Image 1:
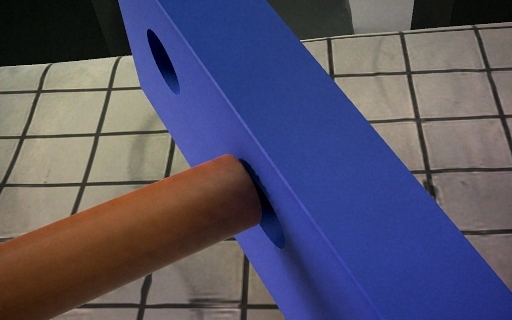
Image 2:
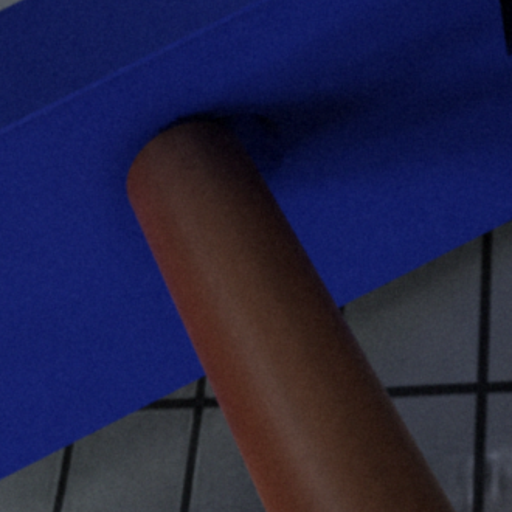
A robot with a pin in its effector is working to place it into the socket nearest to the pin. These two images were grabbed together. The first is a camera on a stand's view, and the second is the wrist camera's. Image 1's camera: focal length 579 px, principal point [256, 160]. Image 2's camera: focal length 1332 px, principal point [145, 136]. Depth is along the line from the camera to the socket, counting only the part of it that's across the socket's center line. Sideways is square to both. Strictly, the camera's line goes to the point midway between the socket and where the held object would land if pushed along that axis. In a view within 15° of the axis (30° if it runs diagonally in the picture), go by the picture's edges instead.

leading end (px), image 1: [243, 188]
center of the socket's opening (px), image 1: [263, 212]
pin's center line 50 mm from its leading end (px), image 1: [100, 250]
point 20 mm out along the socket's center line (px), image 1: [211, 239]
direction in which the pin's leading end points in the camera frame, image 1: [0.87, -0.36, 0.35]
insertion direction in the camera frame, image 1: [0.86, -0.44, 0.27]
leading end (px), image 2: [185, 171]
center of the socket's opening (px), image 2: [223, 165]
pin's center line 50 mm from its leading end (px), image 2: [272, 341]
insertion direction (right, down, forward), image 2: [-0.34, -0.64, 0.69]
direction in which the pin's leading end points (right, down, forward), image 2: [-0.28, -0.58, 0.77]
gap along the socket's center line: 0.30 cm
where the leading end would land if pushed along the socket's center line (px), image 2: [180, 161]
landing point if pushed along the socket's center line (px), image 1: [251, 184]
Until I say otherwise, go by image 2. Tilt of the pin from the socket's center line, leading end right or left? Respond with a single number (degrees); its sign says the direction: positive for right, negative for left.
1.2
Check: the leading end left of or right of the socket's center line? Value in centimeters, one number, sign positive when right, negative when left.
-0.73
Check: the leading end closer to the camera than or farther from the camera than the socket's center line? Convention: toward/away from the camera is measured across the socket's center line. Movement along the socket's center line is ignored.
closer
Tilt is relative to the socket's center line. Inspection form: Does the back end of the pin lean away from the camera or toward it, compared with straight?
The back end leans 6.6° toward the camera.
